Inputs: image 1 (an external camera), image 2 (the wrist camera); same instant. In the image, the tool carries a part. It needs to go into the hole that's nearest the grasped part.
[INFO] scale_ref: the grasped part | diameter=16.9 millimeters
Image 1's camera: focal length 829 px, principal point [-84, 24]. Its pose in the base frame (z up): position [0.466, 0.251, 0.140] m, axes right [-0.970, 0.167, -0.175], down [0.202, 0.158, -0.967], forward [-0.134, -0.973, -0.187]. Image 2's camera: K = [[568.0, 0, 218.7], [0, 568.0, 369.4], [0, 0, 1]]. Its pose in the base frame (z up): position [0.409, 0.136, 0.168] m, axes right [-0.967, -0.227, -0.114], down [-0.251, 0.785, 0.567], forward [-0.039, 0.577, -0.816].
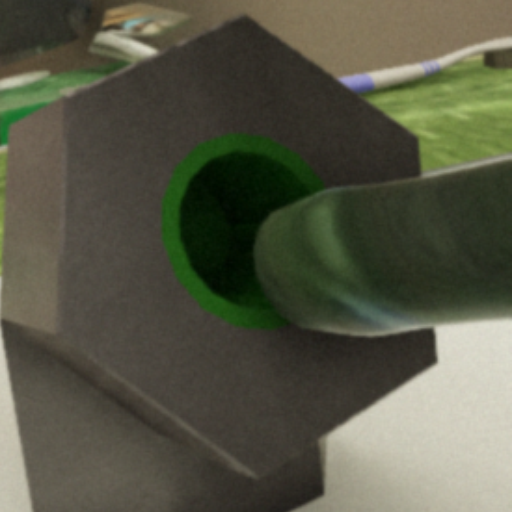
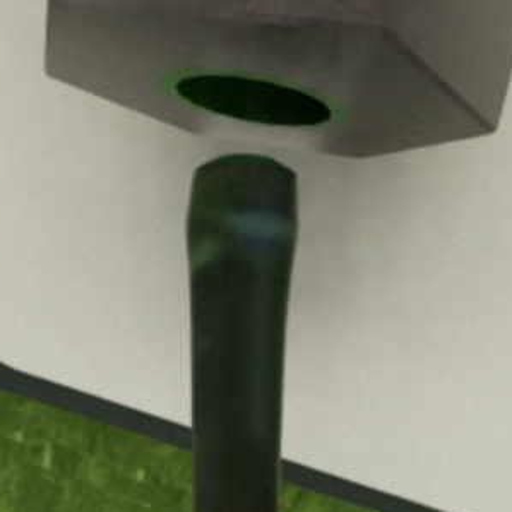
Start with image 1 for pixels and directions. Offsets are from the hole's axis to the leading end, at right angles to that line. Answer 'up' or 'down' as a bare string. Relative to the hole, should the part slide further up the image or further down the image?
up
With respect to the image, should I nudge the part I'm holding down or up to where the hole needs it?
up
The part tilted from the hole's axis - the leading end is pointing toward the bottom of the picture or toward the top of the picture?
down
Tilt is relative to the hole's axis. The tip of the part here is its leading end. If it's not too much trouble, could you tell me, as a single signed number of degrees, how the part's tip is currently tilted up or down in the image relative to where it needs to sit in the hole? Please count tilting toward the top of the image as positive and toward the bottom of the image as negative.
-6°
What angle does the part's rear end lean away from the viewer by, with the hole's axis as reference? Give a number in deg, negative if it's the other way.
8
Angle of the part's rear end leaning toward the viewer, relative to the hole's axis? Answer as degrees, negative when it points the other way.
-8
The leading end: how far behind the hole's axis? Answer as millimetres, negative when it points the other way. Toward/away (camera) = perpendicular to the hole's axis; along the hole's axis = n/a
1.3
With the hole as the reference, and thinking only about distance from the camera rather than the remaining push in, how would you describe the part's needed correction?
Closer to the camera
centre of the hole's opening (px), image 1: [251, 228]
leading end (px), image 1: [294, 268]
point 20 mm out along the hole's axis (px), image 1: [345, 223]
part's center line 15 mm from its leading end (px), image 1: [385, 255]
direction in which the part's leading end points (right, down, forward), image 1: [-0.29, 0.36, 0.89]
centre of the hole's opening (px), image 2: [253, 103]
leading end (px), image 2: [243, 160]
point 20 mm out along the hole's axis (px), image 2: [227, 249]
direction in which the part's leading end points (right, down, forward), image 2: [0.02, -0.99, -0.13]
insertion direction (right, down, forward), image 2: [0.17, -0.96, -0.20]
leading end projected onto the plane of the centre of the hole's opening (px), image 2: [252, 113]
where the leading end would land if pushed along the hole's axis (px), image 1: [265, 267]
